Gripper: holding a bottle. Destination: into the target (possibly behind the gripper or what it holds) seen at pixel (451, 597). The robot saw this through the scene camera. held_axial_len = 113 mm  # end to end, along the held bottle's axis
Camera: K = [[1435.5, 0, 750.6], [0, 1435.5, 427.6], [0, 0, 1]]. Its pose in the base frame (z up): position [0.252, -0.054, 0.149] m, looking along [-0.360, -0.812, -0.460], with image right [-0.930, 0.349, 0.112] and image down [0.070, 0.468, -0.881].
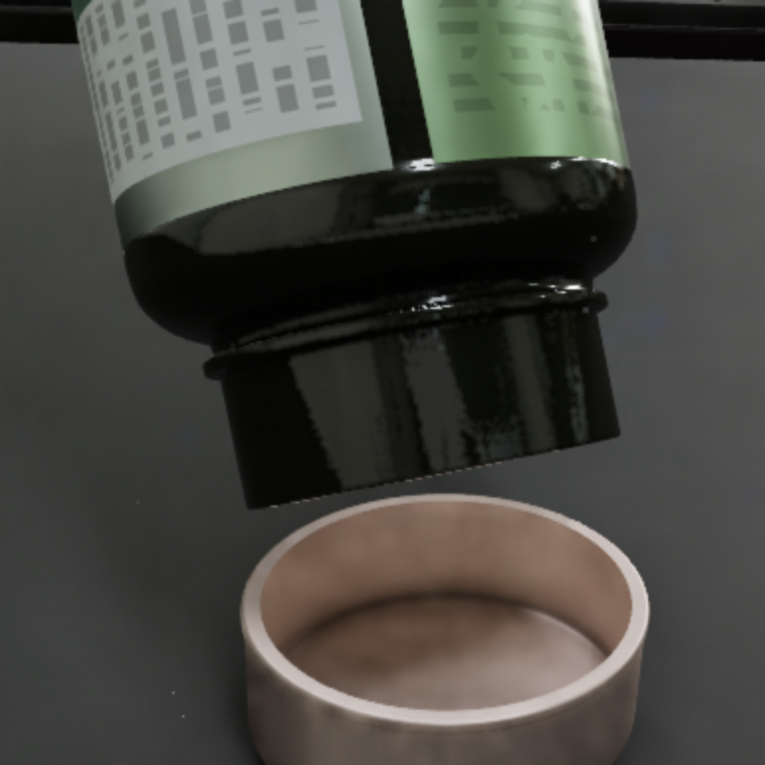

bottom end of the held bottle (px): (439, 472)
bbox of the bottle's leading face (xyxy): [247, 436, 621, 510]
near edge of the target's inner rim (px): (450, 714)
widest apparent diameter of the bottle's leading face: 381 px
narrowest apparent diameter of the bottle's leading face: 4 px
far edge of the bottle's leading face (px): (459, 466)
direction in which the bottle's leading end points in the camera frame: [0.19, 0.98, 0.02]
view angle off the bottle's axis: 89 degrees
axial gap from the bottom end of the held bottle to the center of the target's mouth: 18.7 mm
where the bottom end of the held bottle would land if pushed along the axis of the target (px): (437, 592)
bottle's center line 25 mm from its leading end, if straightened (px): (441, 293)
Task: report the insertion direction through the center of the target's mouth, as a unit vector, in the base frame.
[0.00, 0.00, -1.00]
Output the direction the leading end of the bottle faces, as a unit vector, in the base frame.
[-0.12, 0.51, -0.85]
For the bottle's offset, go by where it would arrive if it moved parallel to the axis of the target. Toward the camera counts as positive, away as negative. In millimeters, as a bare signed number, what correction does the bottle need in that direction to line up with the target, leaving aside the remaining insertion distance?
1.1
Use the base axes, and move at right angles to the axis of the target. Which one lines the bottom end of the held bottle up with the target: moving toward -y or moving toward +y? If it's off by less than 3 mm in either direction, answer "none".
none
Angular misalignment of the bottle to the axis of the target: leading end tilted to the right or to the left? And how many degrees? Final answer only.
12 degrees right
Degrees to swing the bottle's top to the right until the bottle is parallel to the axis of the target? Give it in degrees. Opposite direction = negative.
12
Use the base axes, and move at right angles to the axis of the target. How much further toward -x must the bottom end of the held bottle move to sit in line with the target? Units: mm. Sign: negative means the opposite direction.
1.6
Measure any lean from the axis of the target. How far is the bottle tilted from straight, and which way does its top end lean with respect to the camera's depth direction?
29 degrees, top end away from the camera
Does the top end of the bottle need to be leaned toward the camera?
Yes
